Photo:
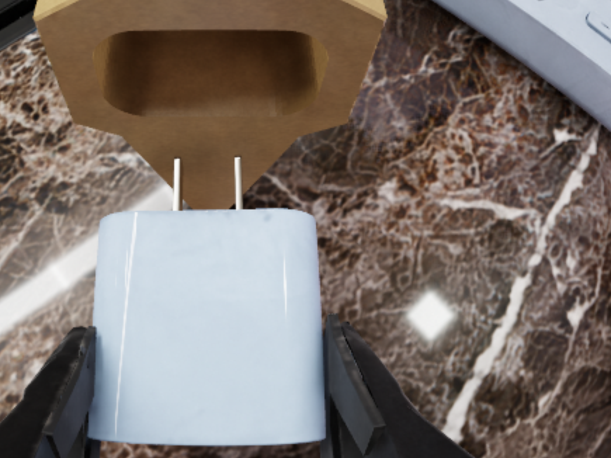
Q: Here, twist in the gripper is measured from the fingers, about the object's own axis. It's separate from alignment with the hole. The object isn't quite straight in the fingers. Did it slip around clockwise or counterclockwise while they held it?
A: It slipped around counterclockwise, 4 degrees.
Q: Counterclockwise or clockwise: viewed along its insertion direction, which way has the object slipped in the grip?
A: It has slipped counterclockwise in the grip.
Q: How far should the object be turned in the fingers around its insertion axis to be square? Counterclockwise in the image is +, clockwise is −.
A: -4°
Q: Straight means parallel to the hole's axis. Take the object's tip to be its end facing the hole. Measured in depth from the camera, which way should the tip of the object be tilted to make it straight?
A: Away from the camera
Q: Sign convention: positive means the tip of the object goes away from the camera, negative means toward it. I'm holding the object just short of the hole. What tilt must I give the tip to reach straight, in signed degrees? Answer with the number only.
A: 2
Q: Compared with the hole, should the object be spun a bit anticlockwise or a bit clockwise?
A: clockwise
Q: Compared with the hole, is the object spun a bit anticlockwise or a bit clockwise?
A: anticlockwise
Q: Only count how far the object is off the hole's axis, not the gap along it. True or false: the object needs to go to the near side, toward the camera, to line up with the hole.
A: True
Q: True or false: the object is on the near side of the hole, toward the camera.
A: False
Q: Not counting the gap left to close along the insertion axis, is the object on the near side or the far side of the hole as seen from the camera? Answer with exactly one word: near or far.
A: far
